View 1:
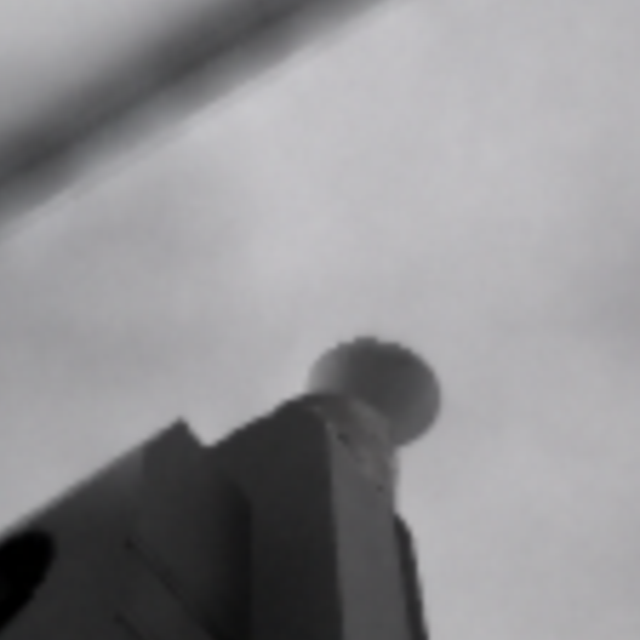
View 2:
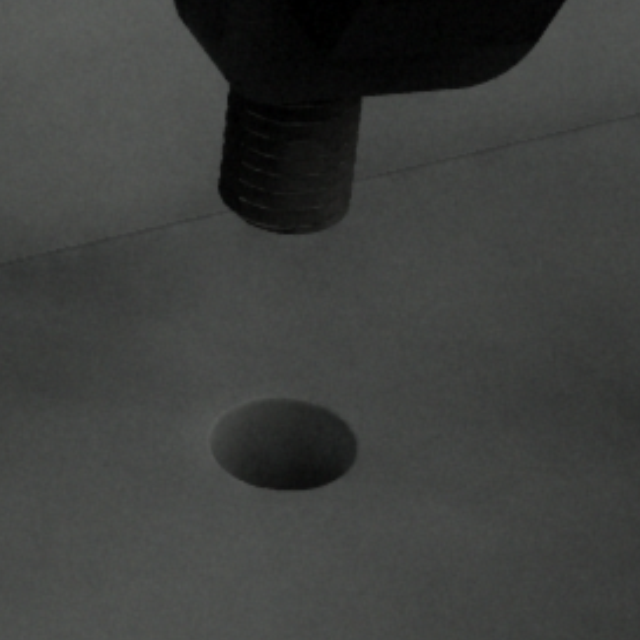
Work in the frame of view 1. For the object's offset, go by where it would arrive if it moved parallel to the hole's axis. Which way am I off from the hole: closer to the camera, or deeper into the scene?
Closer to the camera.
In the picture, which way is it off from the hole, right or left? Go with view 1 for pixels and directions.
left
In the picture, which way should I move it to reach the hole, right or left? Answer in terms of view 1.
right
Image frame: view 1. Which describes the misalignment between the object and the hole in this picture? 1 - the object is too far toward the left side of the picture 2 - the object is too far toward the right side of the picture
1
